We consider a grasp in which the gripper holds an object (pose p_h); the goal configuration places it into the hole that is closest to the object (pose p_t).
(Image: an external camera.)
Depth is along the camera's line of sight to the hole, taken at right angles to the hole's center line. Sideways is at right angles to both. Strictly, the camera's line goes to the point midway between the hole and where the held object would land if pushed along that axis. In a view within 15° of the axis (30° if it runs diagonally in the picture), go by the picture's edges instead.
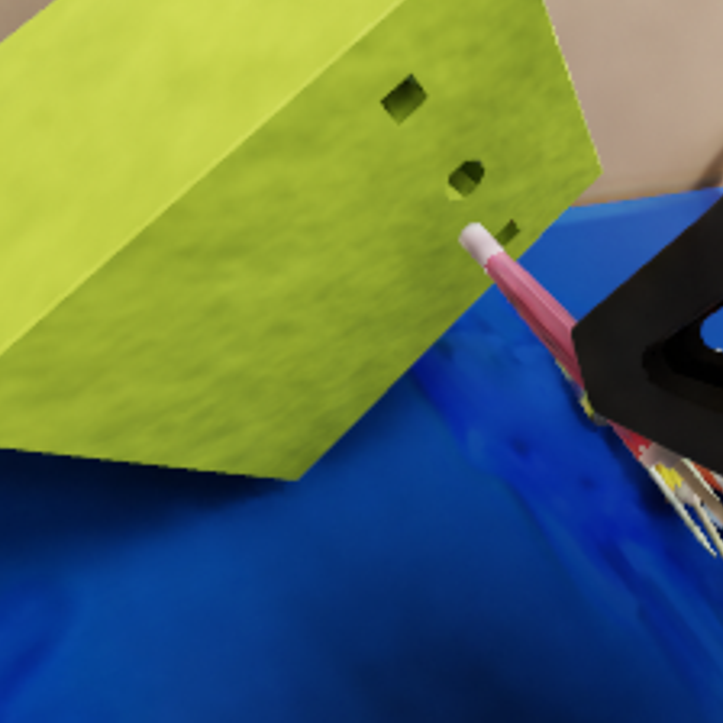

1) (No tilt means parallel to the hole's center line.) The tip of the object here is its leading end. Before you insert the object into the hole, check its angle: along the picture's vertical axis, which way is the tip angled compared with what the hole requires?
Up
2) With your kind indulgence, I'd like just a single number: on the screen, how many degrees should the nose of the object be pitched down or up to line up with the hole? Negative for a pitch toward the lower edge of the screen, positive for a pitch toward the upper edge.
-5°
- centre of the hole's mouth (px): [465, 180]
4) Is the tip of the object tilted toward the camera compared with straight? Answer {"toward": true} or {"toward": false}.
{"toward": true}
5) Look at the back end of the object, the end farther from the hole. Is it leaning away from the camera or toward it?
Away
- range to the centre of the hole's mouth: 13.8 cm
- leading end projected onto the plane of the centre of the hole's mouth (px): [432, 198]
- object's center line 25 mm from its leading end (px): [554, 327]
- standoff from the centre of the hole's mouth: 10.2 mm
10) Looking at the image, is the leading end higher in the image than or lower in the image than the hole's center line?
lower
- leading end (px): [467, 230]
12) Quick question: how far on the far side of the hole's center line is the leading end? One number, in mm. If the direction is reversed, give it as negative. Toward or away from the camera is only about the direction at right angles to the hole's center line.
-3.6
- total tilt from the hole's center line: 6°
